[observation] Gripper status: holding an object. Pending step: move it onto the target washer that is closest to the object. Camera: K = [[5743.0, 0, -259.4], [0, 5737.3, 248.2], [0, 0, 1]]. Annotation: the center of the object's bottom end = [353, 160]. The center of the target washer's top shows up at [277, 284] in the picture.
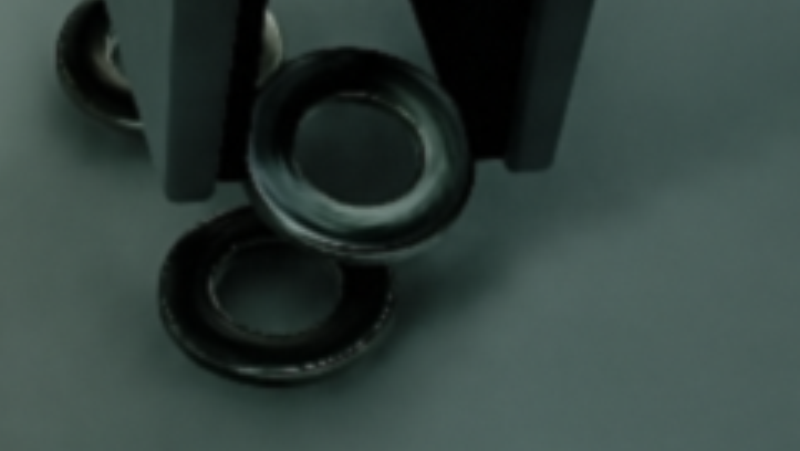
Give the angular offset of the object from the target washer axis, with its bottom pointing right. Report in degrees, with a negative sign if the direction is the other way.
-9
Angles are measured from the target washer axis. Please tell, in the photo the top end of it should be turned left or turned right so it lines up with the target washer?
left
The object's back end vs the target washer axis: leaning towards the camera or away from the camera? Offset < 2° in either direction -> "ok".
Towards
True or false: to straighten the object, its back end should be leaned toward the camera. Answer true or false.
false
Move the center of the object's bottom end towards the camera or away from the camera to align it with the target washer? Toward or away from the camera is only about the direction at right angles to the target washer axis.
Towards
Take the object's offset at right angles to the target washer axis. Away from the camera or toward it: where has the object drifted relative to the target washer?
Away from it
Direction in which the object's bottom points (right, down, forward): [-0.08, 0.47, 0.88]
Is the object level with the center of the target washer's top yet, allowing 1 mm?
No
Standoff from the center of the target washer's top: 9.2 mm
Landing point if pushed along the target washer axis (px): [351, 237]
